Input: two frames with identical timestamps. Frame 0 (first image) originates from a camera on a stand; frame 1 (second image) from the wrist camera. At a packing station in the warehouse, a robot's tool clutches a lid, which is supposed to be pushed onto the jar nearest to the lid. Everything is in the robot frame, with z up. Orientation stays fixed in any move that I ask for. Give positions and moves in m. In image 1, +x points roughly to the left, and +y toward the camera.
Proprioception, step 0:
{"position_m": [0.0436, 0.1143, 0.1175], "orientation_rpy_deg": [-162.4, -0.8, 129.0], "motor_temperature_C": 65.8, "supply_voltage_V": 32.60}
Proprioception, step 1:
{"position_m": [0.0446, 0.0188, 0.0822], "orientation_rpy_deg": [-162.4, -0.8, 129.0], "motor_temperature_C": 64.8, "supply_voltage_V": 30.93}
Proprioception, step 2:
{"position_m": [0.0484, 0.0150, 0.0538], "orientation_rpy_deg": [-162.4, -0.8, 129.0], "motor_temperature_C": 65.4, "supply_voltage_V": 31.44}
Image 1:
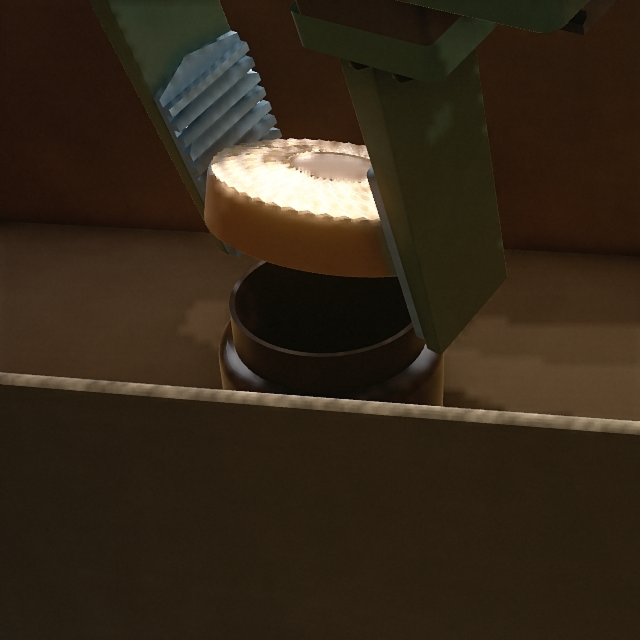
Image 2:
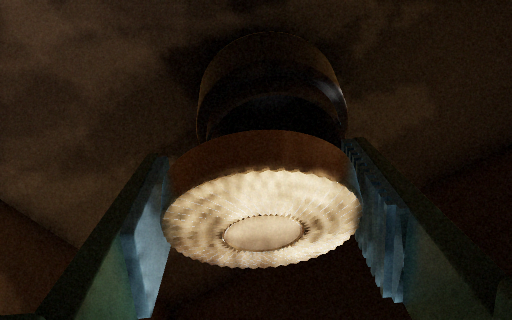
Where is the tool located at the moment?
[0.0484, 0.0150, 0.0538]
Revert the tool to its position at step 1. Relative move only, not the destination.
[-0.0038, 0.0038, 0.0284]
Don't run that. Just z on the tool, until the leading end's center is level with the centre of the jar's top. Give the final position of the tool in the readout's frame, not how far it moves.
[0.0484, 0.0150, 0.0314]
